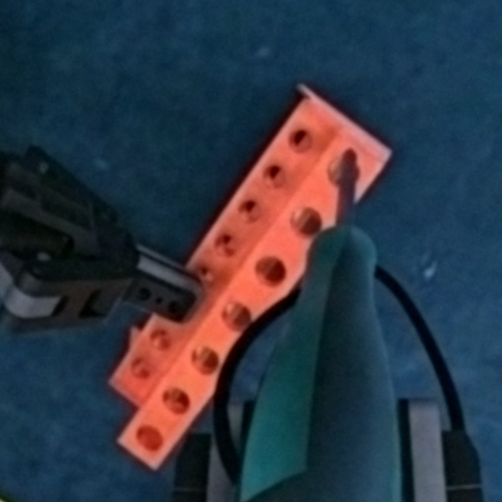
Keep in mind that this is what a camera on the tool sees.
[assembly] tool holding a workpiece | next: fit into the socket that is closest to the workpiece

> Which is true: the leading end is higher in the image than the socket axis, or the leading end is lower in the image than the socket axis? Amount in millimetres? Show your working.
Leading end at (350, 150), socket at (343, 173)
Gap along the axis ≈ 3.2 mm
Pushed straight in, it lands at (350, 149)
Its miss has a component of 23.5 px up in the image
Scale that way ≈ 2.54 px/mm
Offset = 23.5 / 2.54 = 9.3 mm
Answer: higher, 9.3 mm
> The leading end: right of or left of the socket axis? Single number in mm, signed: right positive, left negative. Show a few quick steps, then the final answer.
Leading end at (350, 150), socket at (343, 173)
Gap along the axis ≈ 3.2 mm
Pushed straight in, it lands at (350, 149)
Its miss has a component of 7.7 px right
Scale that way ≈ 2.54 px/mm
Offset = 7.7 / 2.54 = 3.0 mm
Answer: 3.0
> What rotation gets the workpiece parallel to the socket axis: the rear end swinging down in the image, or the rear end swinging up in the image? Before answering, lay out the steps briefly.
Leading end at (350, 150)
50 mm back along its center line: (346, 196)
If it were straight, that would be at (335, 158)
The difference has a component of 37.9 px down in the image
At about 3.13 px/mm, that's 37.9 / 3.13 = 12.1 mm
Its rear end leans asin(12.1 / 50) = 14° that way, so its leading end points up in the image
Answer: up
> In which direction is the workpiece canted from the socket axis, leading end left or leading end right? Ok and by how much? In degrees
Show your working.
Leading end at (350, 150)
50 mm back along its center line: (346, 196)
If it were straight, that would be at (335, 158)
The difference has a component of 10.2 px right
At about 3.13 px/mm, that's 10.2 / 3.13 = 3.3 mm
Its rear end leans asin(3.3 / 50) = 4° that way, so its leading end points left
Answer: left, 4 deg
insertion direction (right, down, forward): [0.10, -0.18, 0.98]
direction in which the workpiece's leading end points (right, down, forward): [0.04, -0.41, 0.91]
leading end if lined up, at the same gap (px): (342, 173)
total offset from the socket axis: 9.7 mm
